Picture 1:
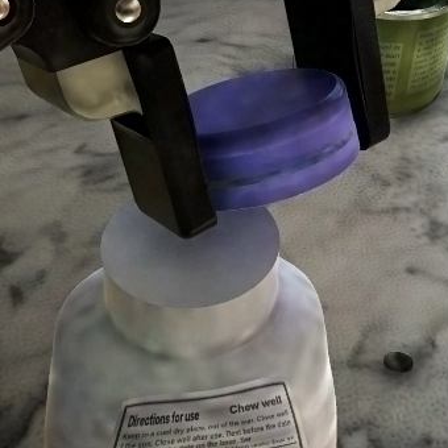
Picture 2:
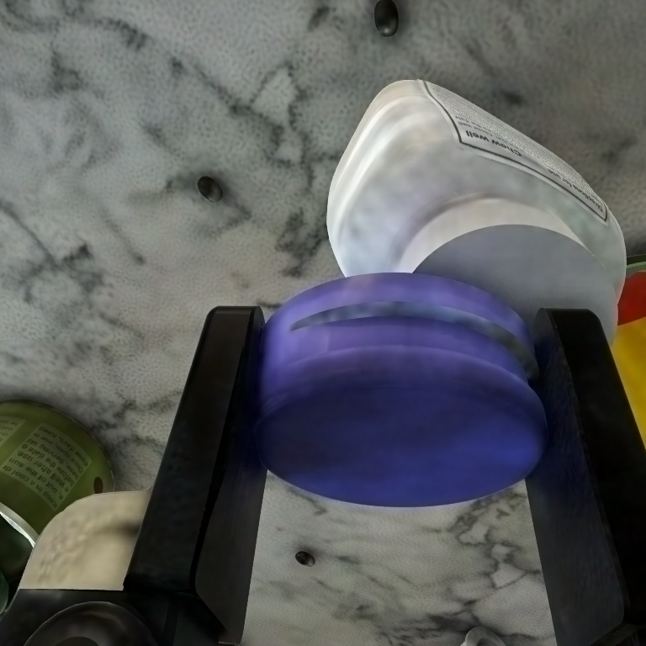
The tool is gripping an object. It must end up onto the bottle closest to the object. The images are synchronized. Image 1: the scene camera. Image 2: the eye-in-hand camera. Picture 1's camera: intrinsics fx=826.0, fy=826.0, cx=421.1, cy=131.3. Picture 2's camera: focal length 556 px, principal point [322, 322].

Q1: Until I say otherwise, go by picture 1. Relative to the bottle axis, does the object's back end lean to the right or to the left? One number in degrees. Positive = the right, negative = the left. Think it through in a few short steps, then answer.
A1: Leading end at [266, 166]
10 mm back along its center line: [254, 122]
If it were straight, that would be at [268, 129]
The difference has a component of 13.9 px to the left
At about 5.05 px/mm, that's 13.9 / 5.05 = 2.8 mm
Its back end leans asin(2.8 / 10) = 16° that way, so its leading end points to the right
Final answer: -16
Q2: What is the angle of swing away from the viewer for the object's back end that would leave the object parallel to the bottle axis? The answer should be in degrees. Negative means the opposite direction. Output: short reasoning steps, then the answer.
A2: If it were straight, the object would be seen about 48° from end-on
It's seen about 69° from end-on
Its back end leans 69 - 48 = 21° away from the viewer, so its leading end points toward the viewer
Final answer: -21
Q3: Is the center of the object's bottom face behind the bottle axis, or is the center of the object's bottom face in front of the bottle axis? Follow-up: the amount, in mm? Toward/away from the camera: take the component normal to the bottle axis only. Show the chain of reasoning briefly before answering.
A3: Picture 1: leading end at [266, 166], bottle at [192, 239]
Picture 2: leading end at [392, 362], bottle at [501, 330]
Let g be the gap along the axis, d the offset away from picture 1's camera, and s the offset to the right in picture 1
s ≈ 14.4 mm
In picture 1 it looks 14.3 mm out along the axis: 0.68 g + 0.73 d - 0.04 s = 14.3
In picture 2 it looks -15.9 mm across the axis (right is positive): -0.84 d - 0.55 s = -15.9
Solving: g = 11.7 mm, d = 9.5 mm
Final answer: 9.5 mm behind
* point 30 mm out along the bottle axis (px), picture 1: [190, 126]
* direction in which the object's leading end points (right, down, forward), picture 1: [0.17, 0.91, 0.37]
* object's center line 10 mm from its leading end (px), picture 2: [393, 423]
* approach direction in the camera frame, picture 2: [0.13, -0.45, 0.88]
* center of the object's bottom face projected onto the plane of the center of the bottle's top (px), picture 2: [393, 326]
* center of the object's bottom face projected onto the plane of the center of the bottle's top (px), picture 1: [263, 205]
